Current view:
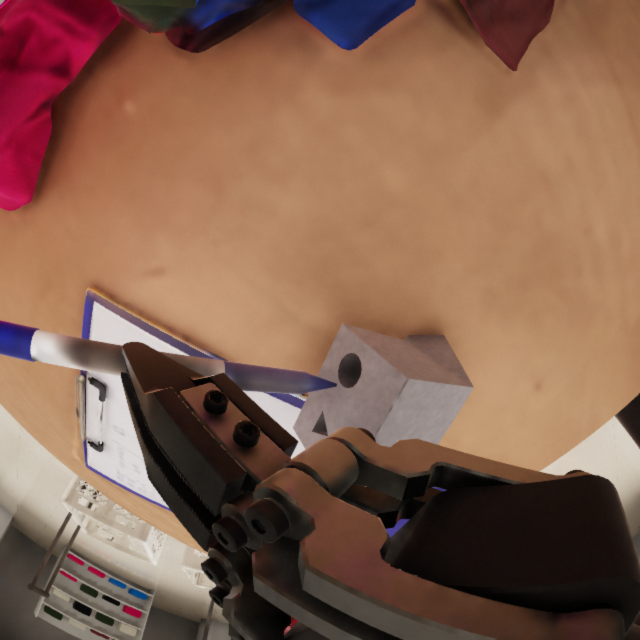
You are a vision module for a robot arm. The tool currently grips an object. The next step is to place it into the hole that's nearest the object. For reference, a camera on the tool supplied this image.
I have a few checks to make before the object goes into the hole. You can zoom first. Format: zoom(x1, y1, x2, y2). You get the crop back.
zoom(240, 330, 370, 460)
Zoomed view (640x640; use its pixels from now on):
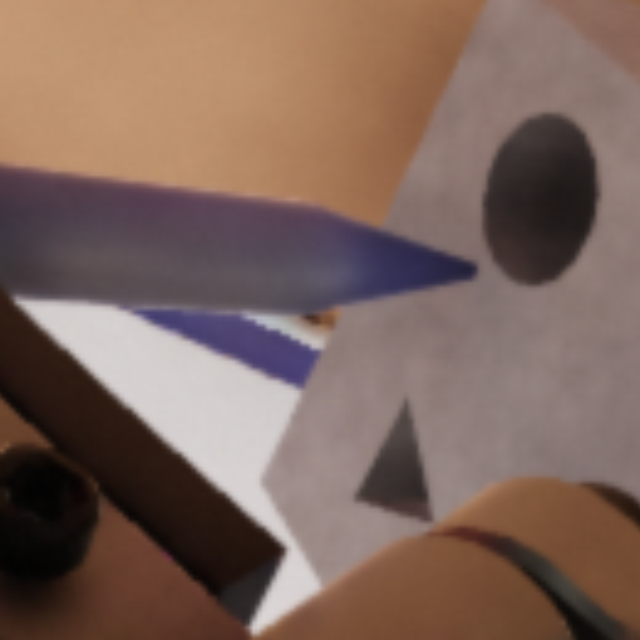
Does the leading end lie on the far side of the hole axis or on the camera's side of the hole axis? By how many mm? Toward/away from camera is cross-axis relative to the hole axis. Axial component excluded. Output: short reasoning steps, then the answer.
Leading end at [472, 270], hole at [538, 199]
Gap along the axis ≈ 1.1 mm
Pushed straight in, it lands at [482, 272]
Its miss has a component of 45.4 px away from the camera
Scale that way ≈ 7.7 px/mm
Offset = 45.4 / 7.7 = 5.9 mm
So: 5.9 mm to the far side
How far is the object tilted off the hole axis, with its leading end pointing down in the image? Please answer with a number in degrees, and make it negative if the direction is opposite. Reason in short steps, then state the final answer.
Leading end at [472, 270]
30 mm back along its center line: [136, 243]
If it were straight, that would be at [152, 226]
The difference has a component of 20.2 px down in the image
At about 13.45 px/mm, that's 20.2 / 13.45 = 1.5 mm
Its tail end leans asin(1.5 / 30) = 3° that way, so its leading end points up in the image
So: -3
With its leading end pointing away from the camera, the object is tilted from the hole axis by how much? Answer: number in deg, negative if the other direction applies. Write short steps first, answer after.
If it were straight, the object would be seen about 52° from end-on
It's seen about 56° from end-on
Its tail end leans 56 - 52 = 4° away from the camera, so its leading end points towards the camera
So: -4
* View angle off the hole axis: 50°
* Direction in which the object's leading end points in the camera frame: [0.86, 0.16, 0.49]
